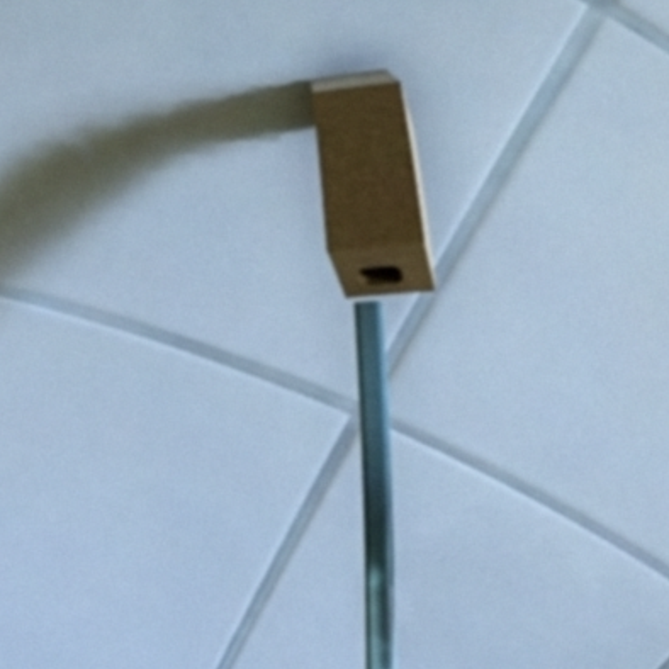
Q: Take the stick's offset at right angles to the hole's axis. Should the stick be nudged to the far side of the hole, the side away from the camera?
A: No

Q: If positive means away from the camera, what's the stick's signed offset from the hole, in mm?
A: +1.8 mm

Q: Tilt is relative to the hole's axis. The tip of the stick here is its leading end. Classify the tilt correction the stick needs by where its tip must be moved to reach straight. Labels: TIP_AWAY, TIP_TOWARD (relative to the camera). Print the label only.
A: TIP_AWAY

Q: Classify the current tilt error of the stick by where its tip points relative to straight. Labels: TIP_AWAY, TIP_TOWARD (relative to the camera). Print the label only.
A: TIP_TOWARD

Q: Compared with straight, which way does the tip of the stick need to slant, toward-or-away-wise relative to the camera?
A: Away from the camera

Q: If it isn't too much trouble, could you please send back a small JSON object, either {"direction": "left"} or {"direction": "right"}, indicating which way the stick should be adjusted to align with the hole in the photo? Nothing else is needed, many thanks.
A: {"direction": "right"}

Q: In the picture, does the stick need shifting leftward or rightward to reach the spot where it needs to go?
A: It needs shifting rightward.

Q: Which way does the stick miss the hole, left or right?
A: left
